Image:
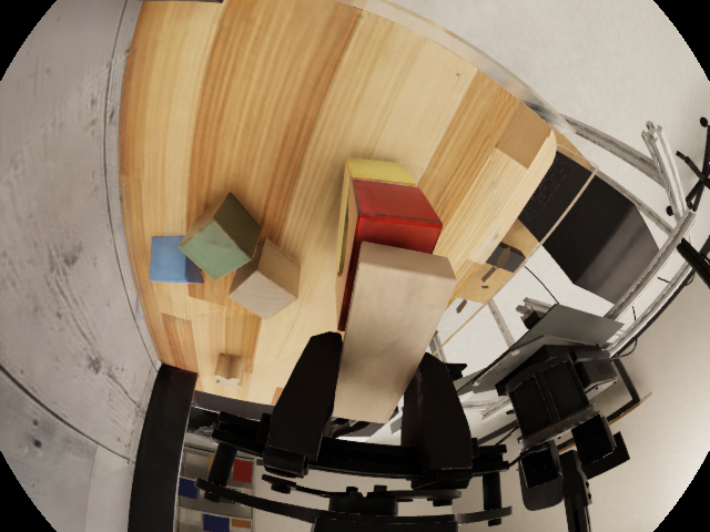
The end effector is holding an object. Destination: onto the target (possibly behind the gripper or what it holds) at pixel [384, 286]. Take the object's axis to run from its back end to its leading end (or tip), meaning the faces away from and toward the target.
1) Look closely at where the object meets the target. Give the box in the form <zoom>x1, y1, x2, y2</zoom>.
<zoom>250, 170, 550, 470</zoom>
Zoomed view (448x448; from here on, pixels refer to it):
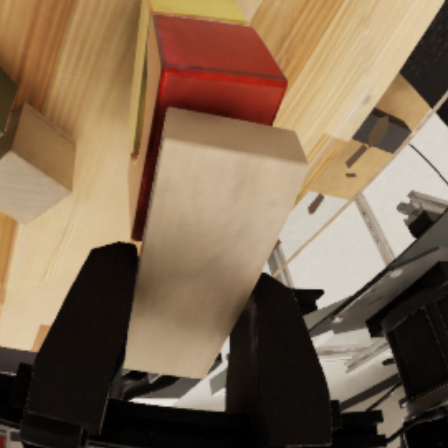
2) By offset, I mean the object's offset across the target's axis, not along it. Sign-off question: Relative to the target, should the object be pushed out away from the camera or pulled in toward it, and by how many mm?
In toward the camera, 20.6 mm
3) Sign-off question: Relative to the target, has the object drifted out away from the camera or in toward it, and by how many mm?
Out away from the camera, 20.6 mm
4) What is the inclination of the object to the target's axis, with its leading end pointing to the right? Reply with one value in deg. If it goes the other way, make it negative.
8
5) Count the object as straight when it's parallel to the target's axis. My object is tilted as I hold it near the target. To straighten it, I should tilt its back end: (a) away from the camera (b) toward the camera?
a
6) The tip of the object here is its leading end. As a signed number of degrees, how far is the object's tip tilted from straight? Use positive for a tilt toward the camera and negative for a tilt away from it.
-11°
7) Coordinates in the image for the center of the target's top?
[200, 174]
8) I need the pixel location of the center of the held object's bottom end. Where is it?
[191, 259]
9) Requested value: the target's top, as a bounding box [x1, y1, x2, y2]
[129, 66, 292, 244]
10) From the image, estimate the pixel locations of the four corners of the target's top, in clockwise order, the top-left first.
[162, 66], [292, 81], [223, 244], [129, 243]
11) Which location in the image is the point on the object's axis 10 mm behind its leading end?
[190, 286]
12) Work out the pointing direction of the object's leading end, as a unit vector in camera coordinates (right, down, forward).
[0.09, -0.51, 0.85]
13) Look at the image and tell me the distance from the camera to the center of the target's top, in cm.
10.6 cm
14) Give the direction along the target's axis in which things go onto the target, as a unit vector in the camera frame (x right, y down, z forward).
[-0.08, -0.65, 0.76]
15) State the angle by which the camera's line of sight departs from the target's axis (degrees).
46
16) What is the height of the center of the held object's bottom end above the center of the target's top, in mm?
11.5
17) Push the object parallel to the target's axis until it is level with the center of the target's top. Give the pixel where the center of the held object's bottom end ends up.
[186, 226]
